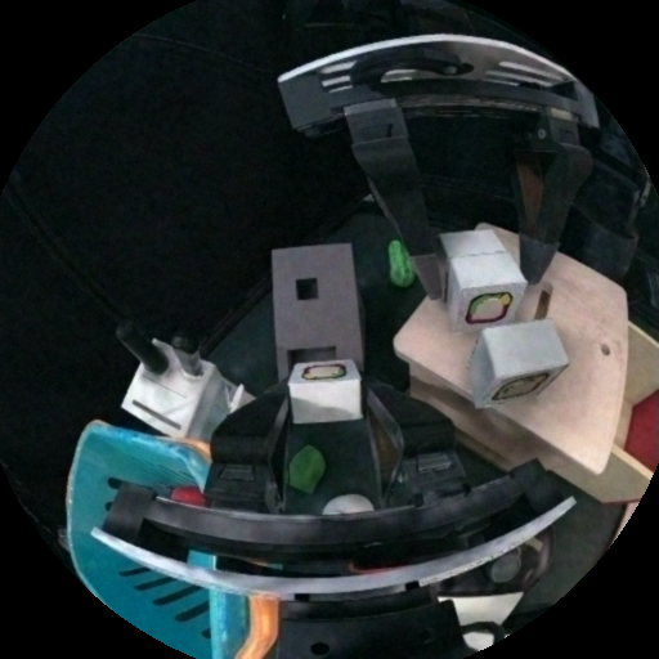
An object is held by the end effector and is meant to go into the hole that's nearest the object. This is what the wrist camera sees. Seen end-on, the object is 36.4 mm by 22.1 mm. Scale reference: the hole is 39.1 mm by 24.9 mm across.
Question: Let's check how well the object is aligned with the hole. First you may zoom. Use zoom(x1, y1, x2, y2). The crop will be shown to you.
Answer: zoom(240, 310, 380, 450)
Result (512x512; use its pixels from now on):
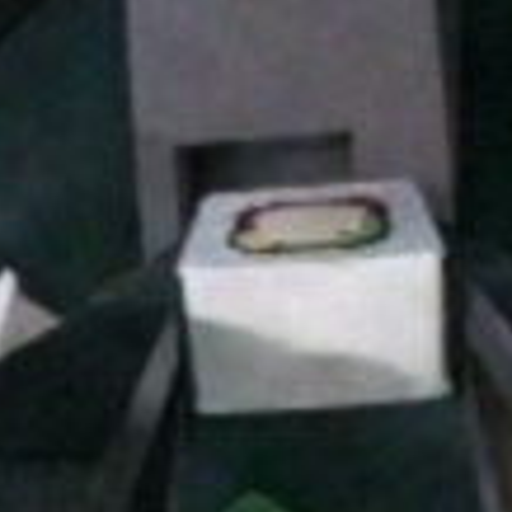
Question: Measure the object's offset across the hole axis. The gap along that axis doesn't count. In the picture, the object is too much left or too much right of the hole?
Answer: Too much right
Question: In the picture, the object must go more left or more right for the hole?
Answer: More left
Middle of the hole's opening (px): (266, 195)
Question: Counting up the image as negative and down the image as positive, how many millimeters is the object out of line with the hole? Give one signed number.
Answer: +6.9 mm
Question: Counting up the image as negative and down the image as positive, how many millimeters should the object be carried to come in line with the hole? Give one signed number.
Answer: -6.9 mm
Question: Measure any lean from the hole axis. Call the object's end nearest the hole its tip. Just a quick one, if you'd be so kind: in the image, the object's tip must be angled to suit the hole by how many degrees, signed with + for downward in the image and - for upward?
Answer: +13.3°
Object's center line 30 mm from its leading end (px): (315, 318)
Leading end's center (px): (312, 247)
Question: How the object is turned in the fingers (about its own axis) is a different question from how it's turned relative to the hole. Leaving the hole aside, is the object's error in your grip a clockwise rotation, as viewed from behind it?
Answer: No
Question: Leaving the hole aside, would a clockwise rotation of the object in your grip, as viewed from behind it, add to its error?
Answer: No
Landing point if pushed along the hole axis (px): (314, 227)
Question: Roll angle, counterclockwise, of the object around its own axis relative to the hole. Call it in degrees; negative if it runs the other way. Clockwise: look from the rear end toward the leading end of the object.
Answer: -0.6
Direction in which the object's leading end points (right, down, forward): [-0.03, -0.15, 0.99]
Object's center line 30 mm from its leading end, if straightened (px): (310, 271)
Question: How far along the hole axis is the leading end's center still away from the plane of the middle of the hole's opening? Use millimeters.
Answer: Can't tell exactly when looking along the axis: probably 31 to 52 mm. A side view would settle it.
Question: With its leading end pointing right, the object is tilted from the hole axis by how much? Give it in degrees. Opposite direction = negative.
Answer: -1.2
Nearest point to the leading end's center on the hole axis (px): (253, 207)
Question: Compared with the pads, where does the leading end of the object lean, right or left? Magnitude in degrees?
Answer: Right, 0.6°
